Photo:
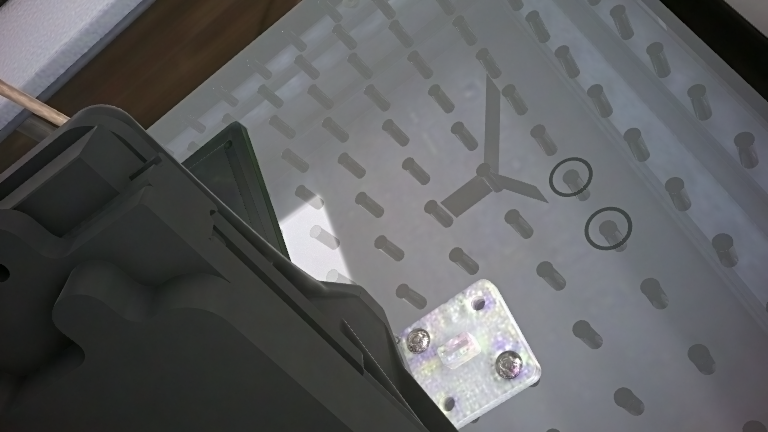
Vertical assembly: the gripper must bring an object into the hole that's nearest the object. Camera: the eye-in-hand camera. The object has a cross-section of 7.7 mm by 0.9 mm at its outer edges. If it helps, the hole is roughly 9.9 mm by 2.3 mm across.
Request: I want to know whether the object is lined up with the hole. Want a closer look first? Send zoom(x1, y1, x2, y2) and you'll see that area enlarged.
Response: zoom(380, 310, 500, 430)
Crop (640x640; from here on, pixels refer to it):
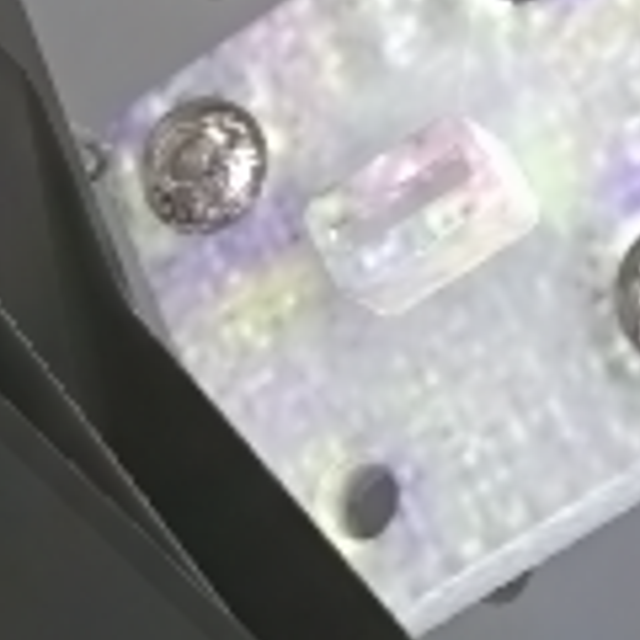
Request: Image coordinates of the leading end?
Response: (80, 183)
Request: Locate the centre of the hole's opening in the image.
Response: (398, 201)
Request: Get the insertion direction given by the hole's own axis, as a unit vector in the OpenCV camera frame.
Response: [0.51, 0.40, 0.76]
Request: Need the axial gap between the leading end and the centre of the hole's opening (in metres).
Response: 0.032
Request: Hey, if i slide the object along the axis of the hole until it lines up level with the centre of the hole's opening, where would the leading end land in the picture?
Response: (340, 320)
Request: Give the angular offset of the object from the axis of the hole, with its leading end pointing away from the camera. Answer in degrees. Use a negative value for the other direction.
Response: -1
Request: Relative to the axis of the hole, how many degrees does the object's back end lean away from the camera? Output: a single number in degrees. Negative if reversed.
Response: 1
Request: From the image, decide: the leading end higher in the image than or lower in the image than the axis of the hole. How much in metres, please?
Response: 0.008 m lower
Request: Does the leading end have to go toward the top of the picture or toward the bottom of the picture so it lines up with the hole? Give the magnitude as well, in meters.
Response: 0.008 m up
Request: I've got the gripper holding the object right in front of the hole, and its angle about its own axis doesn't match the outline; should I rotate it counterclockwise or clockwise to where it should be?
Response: Rotate it 16° counterclockwise.
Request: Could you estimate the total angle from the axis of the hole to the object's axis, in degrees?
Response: 2
